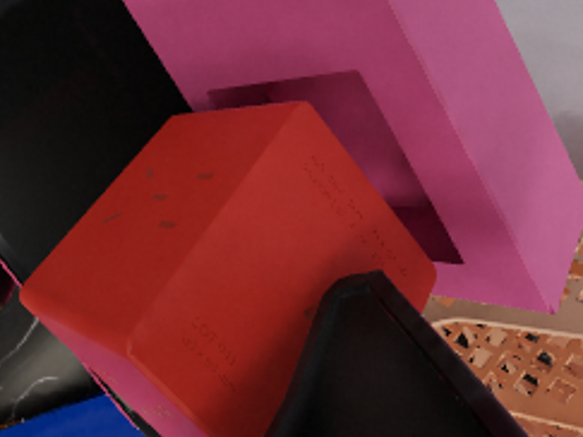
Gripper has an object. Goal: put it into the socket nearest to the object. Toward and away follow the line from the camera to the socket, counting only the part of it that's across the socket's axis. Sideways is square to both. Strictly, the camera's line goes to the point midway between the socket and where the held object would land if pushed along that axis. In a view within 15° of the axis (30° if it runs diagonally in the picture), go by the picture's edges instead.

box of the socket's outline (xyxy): [205, 69, 466, 265]
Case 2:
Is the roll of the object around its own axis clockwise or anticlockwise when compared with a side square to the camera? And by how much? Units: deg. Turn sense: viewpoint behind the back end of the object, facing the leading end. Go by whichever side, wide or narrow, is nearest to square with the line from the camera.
33 degrees clockwise
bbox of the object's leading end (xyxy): [177, 96, 440, 270]
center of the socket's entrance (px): (325, 171)
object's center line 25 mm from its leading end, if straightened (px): (243, 257)
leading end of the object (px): (298, 184)
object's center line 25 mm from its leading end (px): (245, 264)
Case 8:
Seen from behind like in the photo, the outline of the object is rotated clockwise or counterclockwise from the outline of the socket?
counterclockwise
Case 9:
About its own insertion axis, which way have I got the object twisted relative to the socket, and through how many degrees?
Counterclockwise, through 3 degrees.
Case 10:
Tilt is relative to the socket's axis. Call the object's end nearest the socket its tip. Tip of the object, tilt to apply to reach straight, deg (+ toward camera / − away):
-7°
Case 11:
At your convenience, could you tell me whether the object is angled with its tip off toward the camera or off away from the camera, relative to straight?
Toward
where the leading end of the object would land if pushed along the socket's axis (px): (314, 162)
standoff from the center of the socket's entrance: 9 mm
